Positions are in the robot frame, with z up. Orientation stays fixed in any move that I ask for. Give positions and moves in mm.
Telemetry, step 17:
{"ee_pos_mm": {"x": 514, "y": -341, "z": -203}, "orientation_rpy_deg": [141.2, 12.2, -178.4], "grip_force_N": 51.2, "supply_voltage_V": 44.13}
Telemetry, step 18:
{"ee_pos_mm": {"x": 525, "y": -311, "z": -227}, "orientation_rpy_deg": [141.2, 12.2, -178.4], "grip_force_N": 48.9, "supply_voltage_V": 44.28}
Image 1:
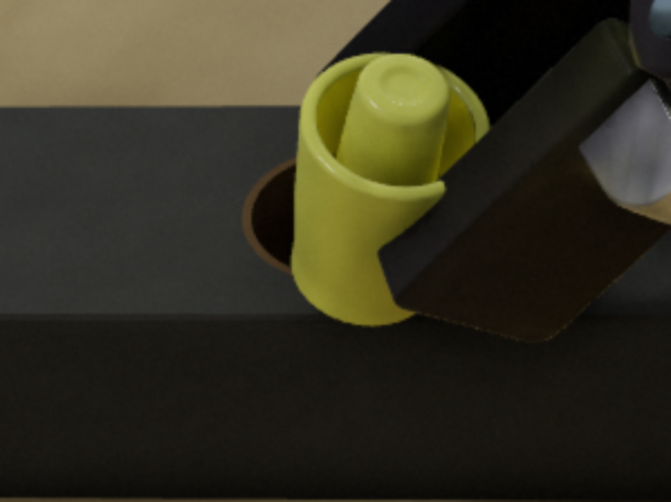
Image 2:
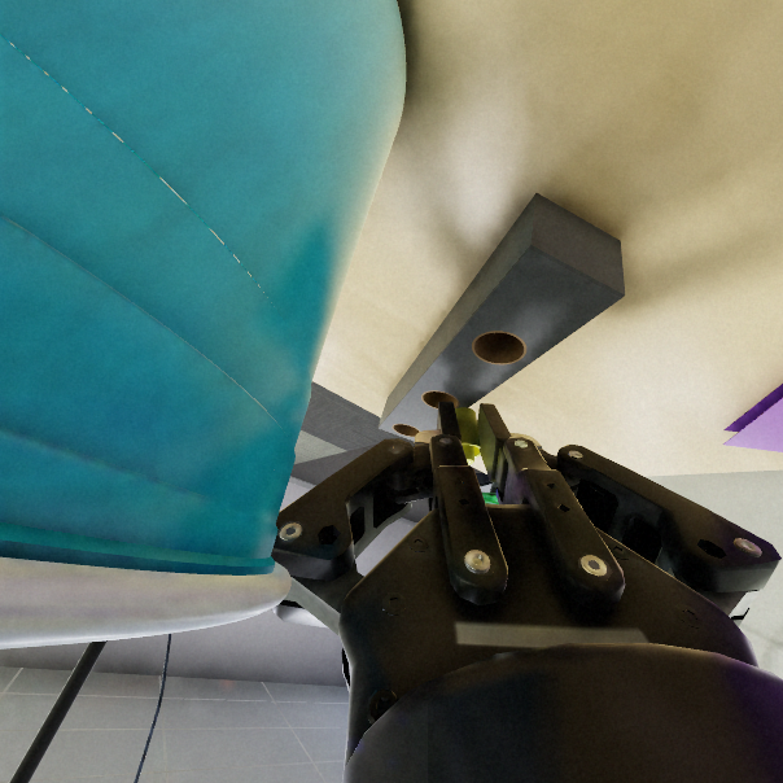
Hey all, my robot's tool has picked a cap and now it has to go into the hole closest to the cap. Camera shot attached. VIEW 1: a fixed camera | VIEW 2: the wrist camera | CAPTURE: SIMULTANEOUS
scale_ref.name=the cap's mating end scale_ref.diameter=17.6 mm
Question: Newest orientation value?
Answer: [141.2, 12.2, -178.4]
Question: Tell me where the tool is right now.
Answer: {"x": 525, "y": -311, "z": -227}
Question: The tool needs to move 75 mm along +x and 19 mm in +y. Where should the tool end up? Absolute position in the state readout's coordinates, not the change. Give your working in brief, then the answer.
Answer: Now at {"x": 525, "y": -311, "z": -227}
Move by {"x": 75, "y": 19, "z": 0}
x: 525 + 75 = 600
y: -311 + 19 = -292
z: -227 + 0 = -227
Answer: {"x": 600, "y": -292, "z": -227}
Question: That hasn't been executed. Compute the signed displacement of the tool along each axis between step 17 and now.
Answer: {"x": 11, "y": 30, "z": -24}
